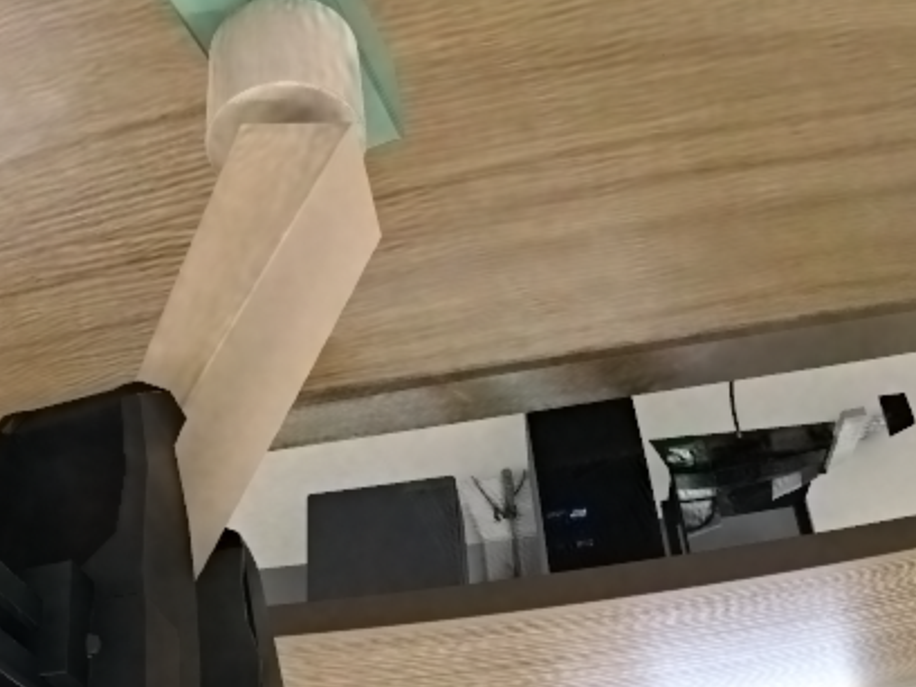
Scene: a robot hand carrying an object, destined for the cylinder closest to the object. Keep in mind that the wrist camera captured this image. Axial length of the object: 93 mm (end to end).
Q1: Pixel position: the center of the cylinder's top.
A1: (286, 147)

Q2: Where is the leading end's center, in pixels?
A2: (319, 177)

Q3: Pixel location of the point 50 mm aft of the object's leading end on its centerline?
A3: (216, 405)

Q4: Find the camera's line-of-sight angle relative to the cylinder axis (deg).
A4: 39°

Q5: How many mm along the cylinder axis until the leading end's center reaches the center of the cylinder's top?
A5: 7.3 mm

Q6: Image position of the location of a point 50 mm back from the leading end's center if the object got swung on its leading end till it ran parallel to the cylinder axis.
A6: (329, 405)

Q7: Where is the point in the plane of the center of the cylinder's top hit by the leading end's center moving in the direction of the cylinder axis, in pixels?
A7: (318, 151)

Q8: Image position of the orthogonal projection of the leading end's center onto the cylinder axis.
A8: (286, 173)

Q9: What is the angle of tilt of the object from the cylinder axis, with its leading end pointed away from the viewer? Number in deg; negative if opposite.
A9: -5

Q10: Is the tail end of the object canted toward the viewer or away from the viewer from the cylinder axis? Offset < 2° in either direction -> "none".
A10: away

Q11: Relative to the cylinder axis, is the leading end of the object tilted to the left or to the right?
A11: right

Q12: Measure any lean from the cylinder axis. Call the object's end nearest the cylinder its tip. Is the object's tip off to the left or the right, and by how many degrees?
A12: The right, 20°

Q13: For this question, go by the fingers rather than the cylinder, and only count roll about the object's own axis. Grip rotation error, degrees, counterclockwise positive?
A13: -3°

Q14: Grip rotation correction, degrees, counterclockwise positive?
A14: +3°

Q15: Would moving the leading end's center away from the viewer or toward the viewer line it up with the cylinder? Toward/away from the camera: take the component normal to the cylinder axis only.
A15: toward

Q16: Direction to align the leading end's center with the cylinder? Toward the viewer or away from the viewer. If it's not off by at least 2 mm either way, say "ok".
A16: ok

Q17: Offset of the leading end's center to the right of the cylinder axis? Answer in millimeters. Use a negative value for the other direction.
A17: 5.8

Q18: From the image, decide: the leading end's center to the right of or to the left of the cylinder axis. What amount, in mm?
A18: right, 5.8 mm

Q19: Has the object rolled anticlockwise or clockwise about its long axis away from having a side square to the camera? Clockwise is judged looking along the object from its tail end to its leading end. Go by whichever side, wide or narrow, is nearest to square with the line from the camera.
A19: anticlockwise
